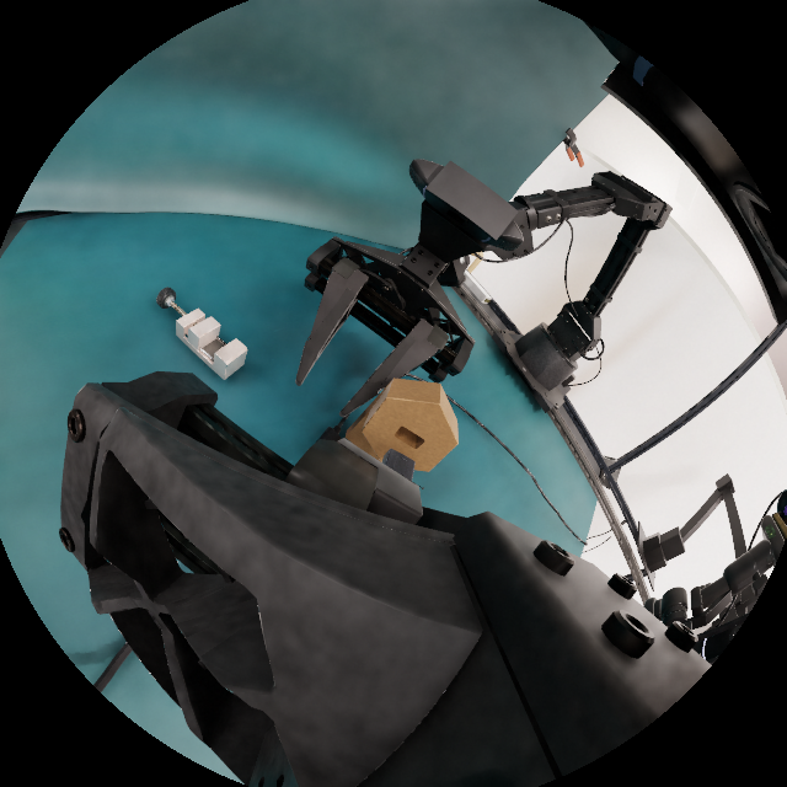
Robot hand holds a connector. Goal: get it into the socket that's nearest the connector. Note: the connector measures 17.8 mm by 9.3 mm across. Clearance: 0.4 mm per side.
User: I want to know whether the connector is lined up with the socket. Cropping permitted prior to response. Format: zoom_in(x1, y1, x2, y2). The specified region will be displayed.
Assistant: zoom_in(350, 380, 480, 510)
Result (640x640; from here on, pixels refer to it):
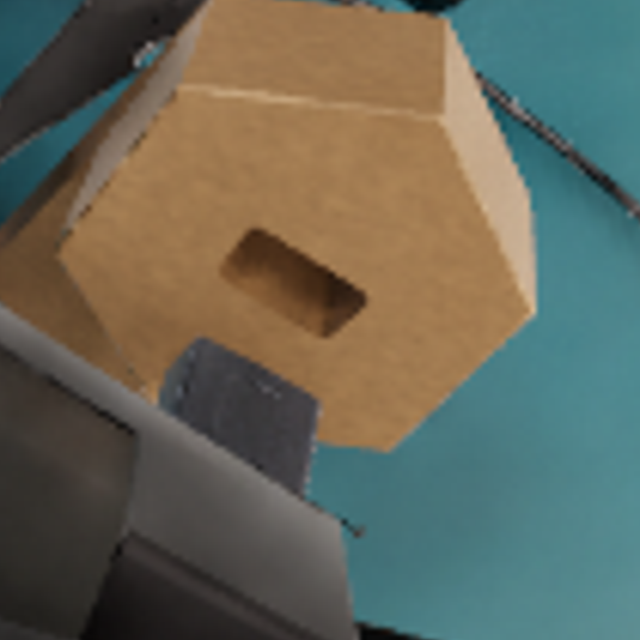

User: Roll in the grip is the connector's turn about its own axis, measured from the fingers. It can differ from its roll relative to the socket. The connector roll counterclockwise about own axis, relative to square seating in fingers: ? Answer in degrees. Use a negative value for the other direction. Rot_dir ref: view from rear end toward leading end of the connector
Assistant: -2

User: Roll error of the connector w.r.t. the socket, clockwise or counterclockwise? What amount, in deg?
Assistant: Counterclockwise, 2°

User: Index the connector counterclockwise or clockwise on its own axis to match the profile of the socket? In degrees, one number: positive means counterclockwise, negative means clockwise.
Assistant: -2

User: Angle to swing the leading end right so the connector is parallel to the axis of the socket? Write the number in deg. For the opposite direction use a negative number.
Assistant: -2
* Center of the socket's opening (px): (292, 285)
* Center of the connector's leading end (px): (244, 384)
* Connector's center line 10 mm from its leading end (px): (227, 446)
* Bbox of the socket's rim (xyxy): [211, 223, 373, 344]
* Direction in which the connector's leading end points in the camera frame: [0.20, -0.54, 0.81]
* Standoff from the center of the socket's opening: 21.5 mm
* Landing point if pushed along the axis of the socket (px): (267, 279)
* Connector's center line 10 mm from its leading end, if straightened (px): (232, 441)
